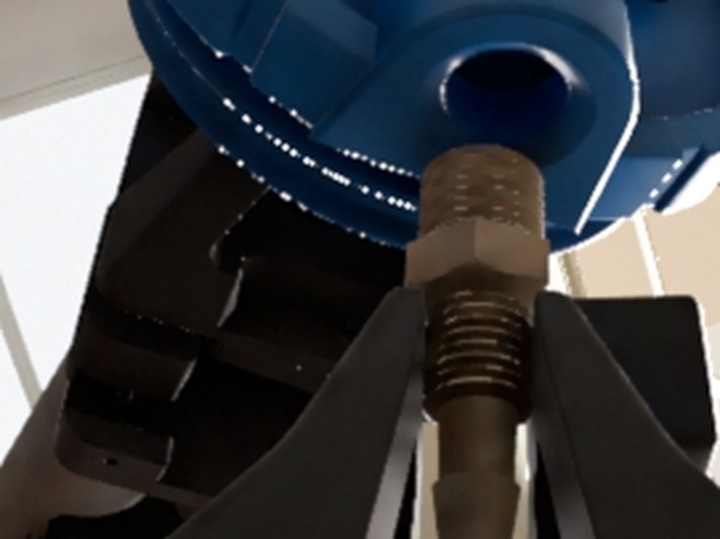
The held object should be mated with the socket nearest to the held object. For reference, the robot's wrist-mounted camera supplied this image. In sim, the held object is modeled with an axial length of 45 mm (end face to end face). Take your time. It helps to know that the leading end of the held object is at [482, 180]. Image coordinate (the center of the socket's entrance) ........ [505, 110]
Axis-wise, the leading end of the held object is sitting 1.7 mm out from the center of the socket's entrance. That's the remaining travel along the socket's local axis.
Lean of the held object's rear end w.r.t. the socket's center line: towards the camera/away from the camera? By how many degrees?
3° away
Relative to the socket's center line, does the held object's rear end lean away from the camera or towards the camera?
Away
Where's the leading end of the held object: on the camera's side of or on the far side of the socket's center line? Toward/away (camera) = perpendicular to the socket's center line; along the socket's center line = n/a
Far side
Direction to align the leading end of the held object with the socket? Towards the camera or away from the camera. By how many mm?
9.1 mm towards
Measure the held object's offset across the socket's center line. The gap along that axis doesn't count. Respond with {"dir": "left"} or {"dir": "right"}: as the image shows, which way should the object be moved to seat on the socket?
{"dir": "right"}
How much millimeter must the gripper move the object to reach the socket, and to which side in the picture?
2.5 mm to the right
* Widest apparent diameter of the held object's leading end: 121 px
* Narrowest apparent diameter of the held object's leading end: 77 px
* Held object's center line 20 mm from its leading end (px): [479, 334]
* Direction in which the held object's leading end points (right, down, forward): [0.03, -0.70, 0.71]
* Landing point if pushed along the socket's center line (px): [482, 169]
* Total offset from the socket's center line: 9.4 mm
